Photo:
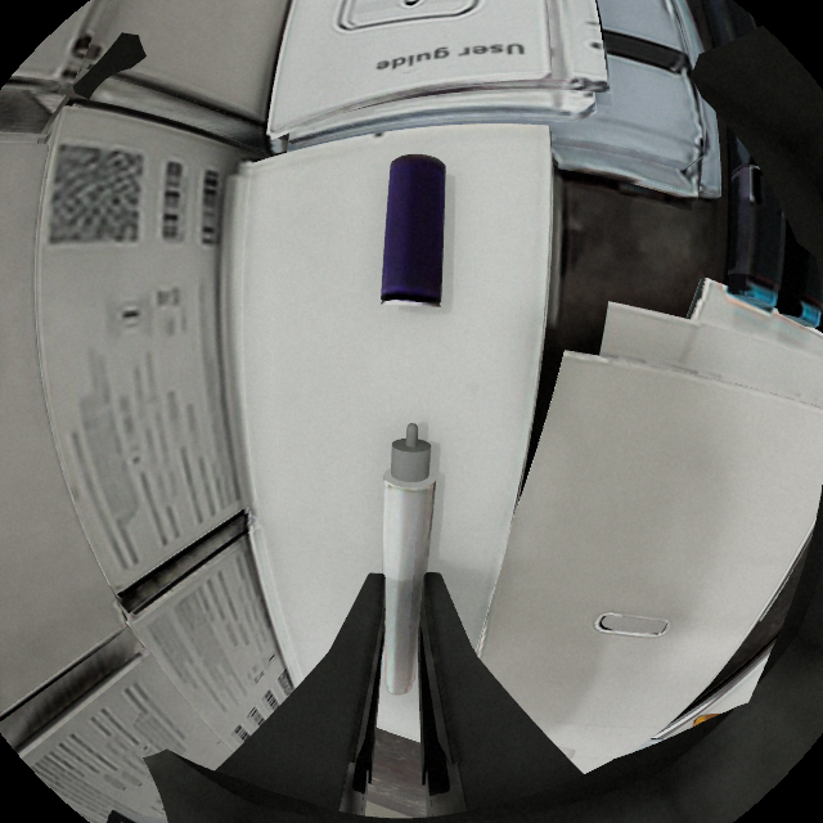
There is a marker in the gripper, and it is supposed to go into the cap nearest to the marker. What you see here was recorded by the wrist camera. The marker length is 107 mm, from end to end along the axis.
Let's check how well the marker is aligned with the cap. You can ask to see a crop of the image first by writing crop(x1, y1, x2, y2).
crop(250, 250, 580, 580)
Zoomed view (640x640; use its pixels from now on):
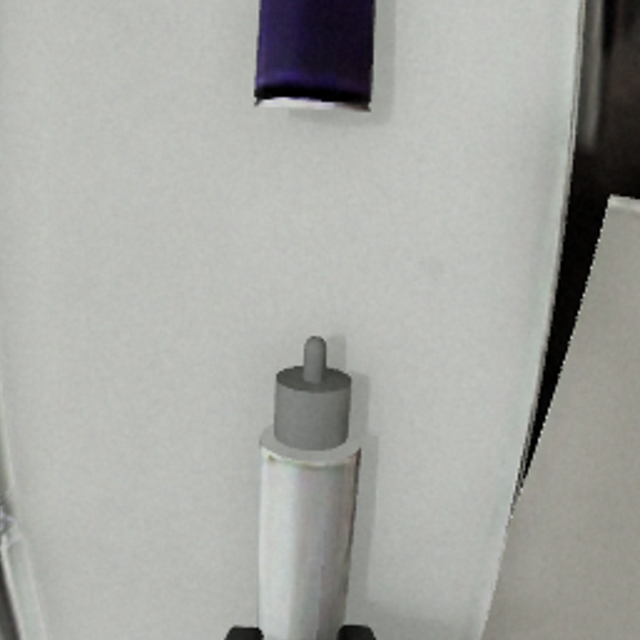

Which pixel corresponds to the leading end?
(316, 336)

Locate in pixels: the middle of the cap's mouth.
(312, 108)

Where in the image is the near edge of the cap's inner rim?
(311, 108)

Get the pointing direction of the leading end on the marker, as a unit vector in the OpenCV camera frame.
[0.05, -0.96, -0.26]

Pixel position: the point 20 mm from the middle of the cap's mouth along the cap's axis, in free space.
(303, 282)

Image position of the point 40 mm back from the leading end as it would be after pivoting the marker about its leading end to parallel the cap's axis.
(301, 597)

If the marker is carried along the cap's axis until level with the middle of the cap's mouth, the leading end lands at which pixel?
(328, 109)

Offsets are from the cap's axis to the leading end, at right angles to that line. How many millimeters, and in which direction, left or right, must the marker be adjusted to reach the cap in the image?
1.8 mm, left

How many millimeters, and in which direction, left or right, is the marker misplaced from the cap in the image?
1.8 mm, right
